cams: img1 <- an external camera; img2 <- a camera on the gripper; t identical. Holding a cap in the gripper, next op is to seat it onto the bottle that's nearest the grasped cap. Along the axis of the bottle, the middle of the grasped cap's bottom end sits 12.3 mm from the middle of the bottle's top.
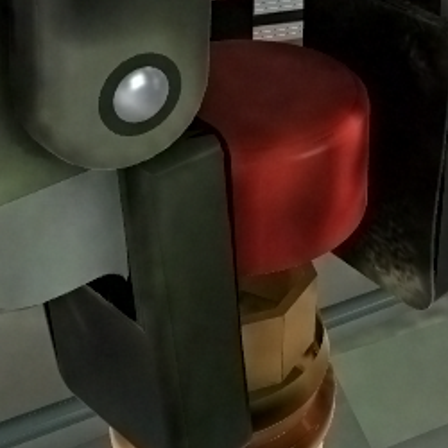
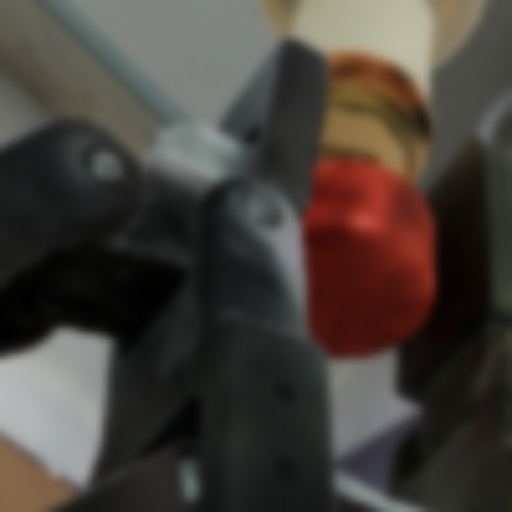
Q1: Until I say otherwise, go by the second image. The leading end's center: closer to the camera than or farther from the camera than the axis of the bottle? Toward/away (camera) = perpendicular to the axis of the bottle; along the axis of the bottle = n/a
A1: closer

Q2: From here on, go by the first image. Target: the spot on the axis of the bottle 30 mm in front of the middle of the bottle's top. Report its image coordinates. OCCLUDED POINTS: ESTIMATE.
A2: (228, 38)

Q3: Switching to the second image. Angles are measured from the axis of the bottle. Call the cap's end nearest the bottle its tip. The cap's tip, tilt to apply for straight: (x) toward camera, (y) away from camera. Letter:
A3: y

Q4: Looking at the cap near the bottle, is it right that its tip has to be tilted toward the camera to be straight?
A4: No

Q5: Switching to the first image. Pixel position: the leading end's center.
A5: (249, 200)

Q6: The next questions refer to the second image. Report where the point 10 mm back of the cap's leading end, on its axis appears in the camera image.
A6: (340, 277)

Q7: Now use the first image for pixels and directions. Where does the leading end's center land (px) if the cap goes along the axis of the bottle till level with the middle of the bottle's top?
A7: (248, 289)

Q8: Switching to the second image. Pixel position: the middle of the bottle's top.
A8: (336, 199)

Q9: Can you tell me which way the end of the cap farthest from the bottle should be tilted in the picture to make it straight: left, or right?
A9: Left

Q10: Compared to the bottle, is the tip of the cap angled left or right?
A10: Left.

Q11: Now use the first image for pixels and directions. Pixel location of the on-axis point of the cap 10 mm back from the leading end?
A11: (246, 121)

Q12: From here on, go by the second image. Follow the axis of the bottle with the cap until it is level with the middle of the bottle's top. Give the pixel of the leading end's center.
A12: (352, 182)

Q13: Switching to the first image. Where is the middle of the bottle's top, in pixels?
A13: (228, 271)

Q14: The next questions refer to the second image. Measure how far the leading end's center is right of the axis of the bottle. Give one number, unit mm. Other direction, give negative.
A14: 1.9

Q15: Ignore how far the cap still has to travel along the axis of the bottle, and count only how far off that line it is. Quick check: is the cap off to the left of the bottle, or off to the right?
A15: It's off to the right.

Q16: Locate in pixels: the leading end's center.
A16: (345, 231)

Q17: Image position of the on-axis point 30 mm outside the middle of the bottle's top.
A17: (316, 329)

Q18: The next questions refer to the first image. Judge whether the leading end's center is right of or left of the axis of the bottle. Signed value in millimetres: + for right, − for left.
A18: 2.2

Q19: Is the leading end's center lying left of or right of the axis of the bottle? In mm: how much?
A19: 2.2 mm right
